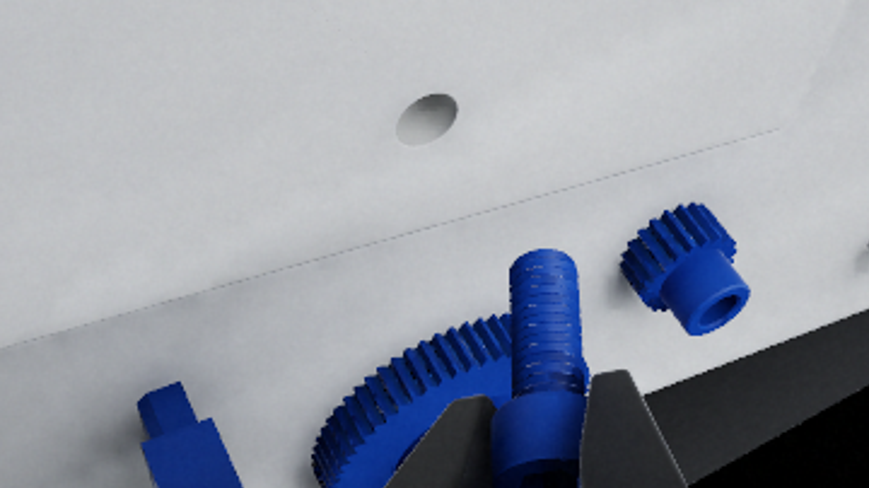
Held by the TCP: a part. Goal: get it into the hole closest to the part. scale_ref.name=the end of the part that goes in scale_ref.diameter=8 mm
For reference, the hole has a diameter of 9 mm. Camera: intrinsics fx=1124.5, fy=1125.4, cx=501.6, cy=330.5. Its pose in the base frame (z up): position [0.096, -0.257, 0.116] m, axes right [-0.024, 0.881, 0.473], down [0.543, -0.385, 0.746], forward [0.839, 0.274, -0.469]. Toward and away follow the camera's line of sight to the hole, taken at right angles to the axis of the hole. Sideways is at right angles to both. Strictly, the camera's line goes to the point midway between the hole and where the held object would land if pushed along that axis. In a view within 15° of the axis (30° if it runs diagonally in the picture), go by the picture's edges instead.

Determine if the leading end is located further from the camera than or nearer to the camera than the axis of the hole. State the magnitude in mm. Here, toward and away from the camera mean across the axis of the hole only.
Nearer, 4.7 mm
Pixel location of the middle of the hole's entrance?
(427, 121)
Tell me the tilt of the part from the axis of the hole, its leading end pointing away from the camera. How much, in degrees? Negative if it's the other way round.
13
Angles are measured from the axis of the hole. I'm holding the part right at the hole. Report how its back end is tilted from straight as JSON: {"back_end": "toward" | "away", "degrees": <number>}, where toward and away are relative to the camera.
{"back_end": "toward", "degrees": 13}
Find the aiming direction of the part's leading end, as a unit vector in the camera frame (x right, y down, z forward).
[-0.01, -0.82, 0.58]
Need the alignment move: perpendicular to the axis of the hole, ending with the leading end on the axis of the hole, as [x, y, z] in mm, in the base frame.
[5.0, 0.2, 0.0]
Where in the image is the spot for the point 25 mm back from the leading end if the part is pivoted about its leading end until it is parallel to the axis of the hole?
(658, 440)
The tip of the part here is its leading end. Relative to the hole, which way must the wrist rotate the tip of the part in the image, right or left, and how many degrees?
Left, 25 degrees
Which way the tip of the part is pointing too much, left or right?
It points too much to the right.
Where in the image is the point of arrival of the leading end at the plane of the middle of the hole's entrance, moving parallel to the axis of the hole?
(424, 95)
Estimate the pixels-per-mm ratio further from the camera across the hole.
4.8
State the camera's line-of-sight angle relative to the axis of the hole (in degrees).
51 degrees
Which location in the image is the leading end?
(543, 270)
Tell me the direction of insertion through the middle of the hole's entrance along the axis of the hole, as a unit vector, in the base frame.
[0.00, 0.00, -1.00]
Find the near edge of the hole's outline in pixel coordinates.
(414, 102)
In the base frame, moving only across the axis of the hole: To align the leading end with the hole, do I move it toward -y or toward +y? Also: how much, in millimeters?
+y, 0.2 mm
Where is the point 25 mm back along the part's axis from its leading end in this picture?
(551, 460)
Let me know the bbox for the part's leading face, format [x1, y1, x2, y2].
[508, 248, 578, 291]
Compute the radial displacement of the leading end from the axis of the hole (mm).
5.0 mm
